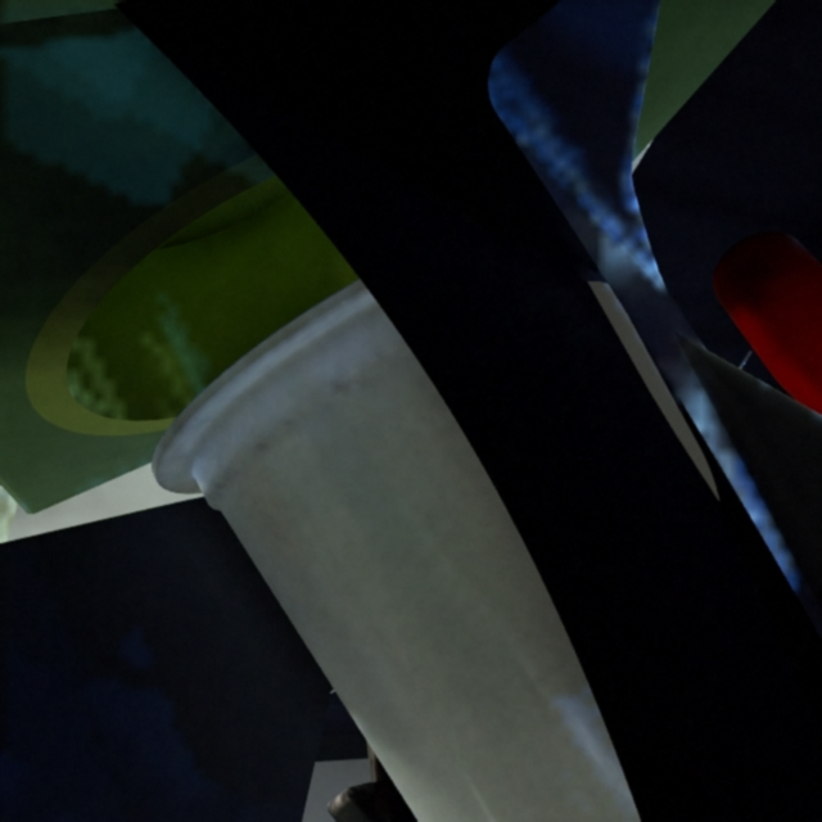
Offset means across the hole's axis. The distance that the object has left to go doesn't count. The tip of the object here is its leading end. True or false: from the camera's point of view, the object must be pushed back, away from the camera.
True
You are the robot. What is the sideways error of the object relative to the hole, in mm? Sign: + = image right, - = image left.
+5.3 mm
